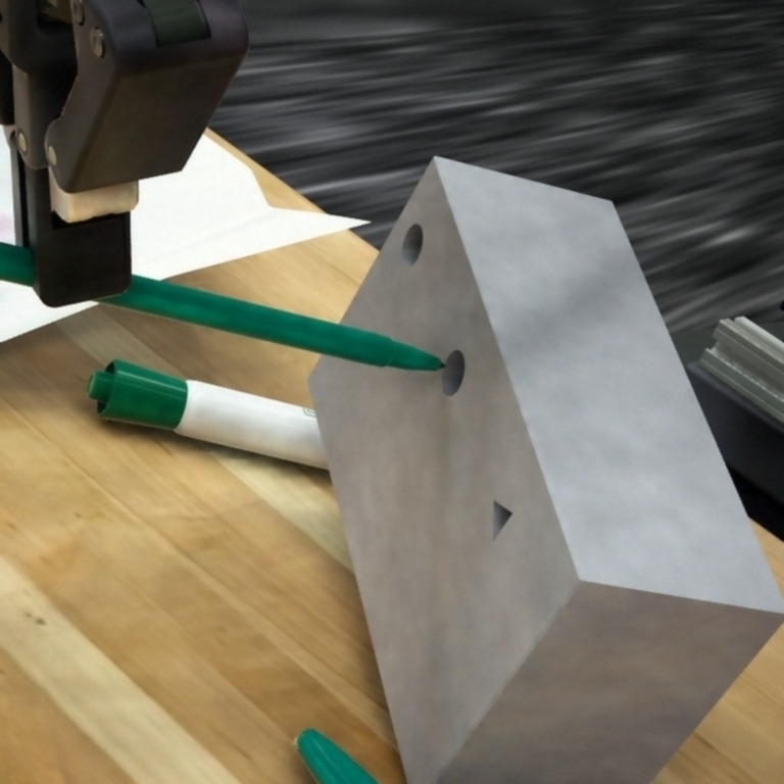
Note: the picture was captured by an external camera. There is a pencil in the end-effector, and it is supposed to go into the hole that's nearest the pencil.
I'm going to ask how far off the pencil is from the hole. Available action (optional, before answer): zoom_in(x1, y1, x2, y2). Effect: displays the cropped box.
zoom_in(350, 260, 530, 440)
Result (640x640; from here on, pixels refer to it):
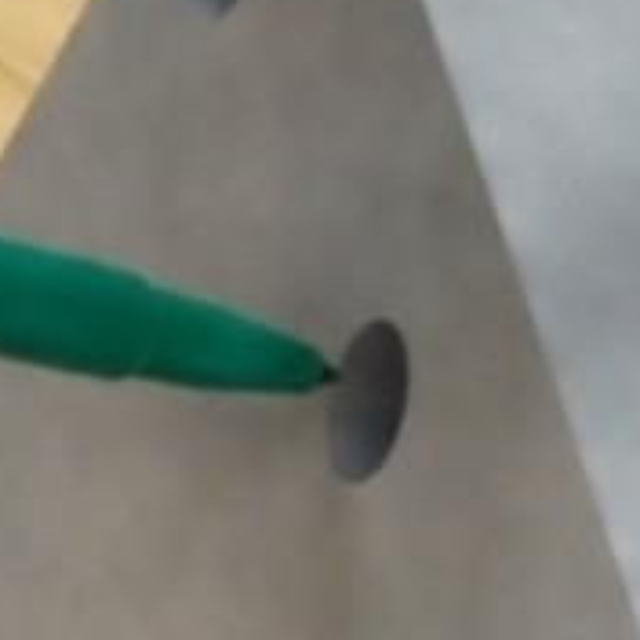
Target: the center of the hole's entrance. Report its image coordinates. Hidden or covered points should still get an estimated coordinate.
(367, 402)
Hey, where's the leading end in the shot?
(339, 378)
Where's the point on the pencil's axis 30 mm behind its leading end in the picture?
(29, 304)
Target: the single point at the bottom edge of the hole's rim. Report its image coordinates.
(350, 484)
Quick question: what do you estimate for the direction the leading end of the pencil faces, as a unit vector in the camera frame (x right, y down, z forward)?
[0.75, 0.17, 0.64]
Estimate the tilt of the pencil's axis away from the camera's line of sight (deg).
49°
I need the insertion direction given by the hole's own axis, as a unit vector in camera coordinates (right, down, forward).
[0.88, 0.18, 0.43]
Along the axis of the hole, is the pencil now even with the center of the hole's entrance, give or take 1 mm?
Yes
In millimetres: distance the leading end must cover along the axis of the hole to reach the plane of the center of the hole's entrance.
0.2 mm
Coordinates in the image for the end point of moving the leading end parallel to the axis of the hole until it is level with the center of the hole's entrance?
(341, 378)
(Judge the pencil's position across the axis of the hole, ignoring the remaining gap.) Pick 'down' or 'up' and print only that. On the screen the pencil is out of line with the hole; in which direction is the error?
up
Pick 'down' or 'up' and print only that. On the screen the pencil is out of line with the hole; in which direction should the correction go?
down
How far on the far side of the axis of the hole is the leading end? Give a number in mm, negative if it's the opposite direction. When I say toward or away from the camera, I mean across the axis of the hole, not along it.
4.8
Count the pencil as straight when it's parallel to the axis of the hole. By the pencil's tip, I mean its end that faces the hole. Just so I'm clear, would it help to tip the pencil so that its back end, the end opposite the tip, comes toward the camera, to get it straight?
No
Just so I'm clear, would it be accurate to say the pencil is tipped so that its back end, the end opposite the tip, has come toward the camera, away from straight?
Yes
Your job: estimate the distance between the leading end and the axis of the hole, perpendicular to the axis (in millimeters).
4.9 mm
